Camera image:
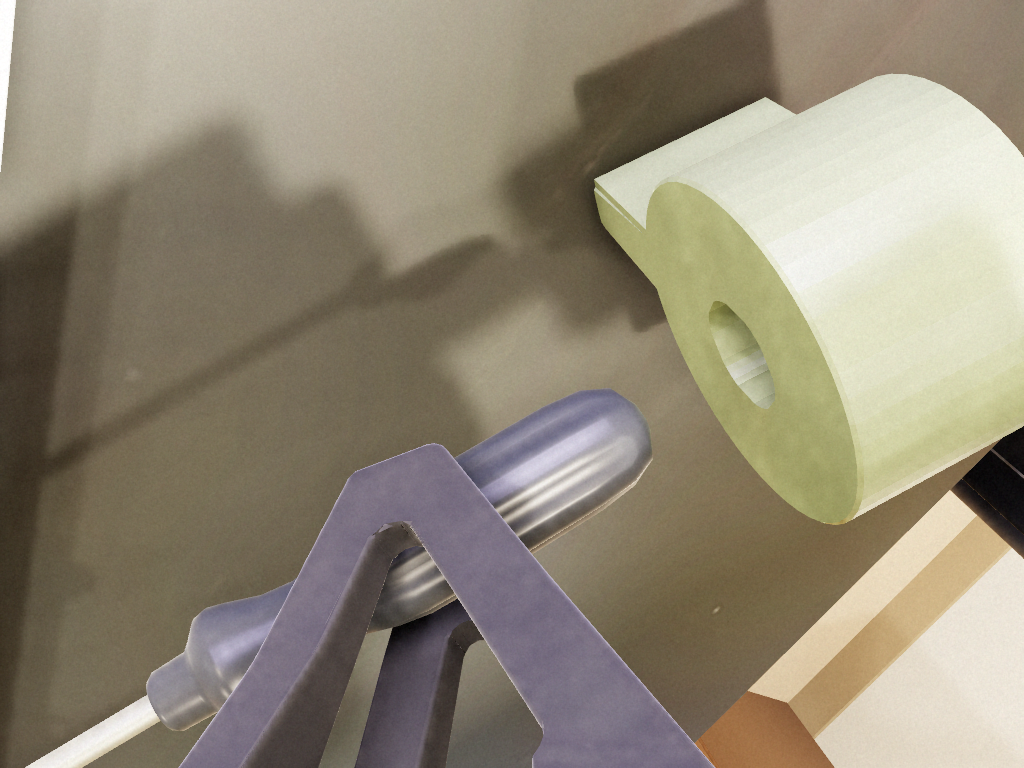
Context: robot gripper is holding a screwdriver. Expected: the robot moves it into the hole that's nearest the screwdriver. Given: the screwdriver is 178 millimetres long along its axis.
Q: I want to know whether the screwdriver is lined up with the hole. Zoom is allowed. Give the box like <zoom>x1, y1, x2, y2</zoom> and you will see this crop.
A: <zoom>410, 160, 960, 710</zoom>
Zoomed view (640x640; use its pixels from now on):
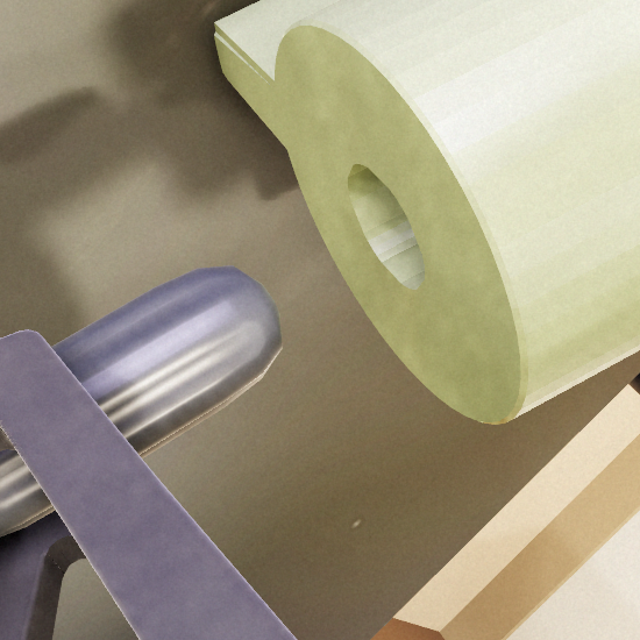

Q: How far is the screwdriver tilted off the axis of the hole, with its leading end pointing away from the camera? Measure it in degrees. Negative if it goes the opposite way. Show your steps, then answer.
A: If it were straight, the screwdriver would be seen about 77° from end-on
It's seen about 81° from end-on
Its back end leans 81 - 77 = 4° away from the camera, so its leading end points toward the camera
Answer: -4

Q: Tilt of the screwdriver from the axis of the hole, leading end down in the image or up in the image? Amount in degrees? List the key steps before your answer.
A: Leading end at (269,299)
20 mm back along its center line: (134,380)
If it were straight, that would be at (129,370)
The difference has a component of 10.5 px down in the image
At about 8.01 px/mm, that's 10.5 / 8.01 = 1.3 mm
Its back end leans asin(1.3 / 20) = 4° that way, so its leading end points up in the image
Answer: Up, 4 deg

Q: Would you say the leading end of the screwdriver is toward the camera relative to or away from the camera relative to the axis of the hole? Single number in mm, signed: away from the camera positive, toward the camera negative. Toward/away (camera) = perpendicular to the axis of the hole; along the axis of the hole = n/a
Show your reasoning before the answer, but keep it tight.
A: Leading end at (269,299), hole at (384,227)
Gap along the axis ≈ 19.6 mm
Pushed straight in, it lands at (401,231)
Its miss has a component of 12.8 px toward the camera
Scale that way ≈ 2.54 px/mm
Offset = 12.8 / 2.54 = 5.0 mm
Answer: -5.0
